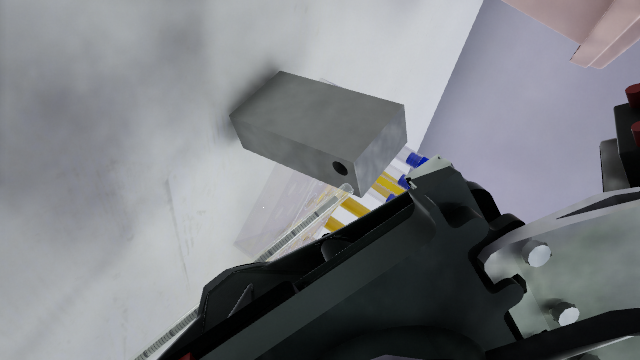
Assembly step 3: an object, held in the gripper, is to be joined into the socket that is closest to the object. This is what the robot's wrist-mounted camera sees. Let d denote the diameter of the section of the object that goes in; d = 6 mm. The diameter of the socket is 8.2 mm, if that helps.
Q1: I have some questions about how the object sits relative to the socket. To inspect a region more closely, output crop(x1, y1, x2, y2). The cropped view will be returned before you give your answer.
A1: crop(300, 140, 420, 260)
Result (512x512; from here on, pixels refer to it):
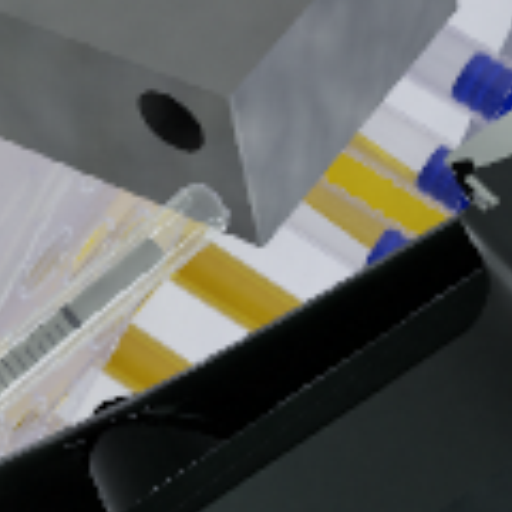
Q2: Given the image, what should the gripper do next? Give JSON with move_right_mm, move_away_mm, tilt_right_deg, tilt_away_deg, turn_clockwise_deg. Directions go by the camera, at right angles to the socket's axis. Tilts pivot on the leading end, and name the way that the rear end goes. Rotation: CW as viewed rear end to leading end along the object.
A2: {"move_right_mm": -8.8, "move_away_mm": -0.9, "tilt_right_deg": 10, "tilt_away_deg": -19, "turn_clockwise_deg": 0}
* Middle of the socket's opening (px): [170, 121]
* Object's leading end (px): [217, 198]
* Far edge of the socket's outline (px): [158, 137]
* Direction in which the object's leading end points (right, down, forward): [0.77, -0.62, 0.14]
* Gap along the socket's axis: 2.8 mm
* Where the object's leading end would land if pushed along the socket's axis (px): [232, 180]
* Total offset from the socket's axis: 8.8 mm
